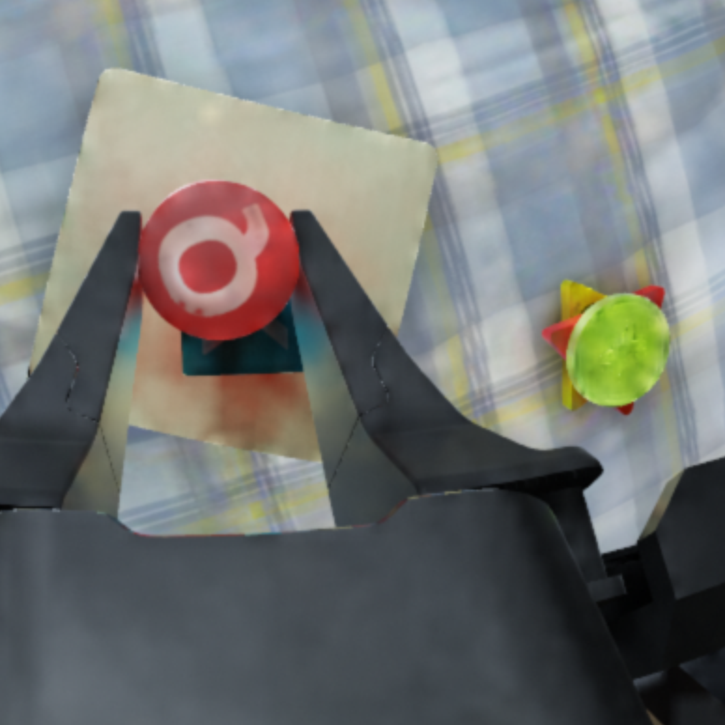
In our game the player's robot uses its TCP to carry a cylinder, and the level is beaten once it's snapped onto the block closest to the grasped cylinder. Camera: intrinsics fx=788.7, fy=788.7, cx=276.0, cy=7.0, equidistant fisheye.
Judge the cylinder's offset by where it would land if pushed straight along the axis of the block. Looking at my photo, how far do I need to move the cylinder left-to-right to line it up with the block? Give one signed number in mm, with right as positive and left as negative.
+7.0 mm

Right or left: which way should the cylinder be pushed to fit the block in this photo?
It should be pushed to the right.

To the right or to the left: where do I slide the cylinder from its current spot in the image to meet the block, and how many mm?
To the right, 7.0 mm

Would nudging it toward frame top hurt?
Yes
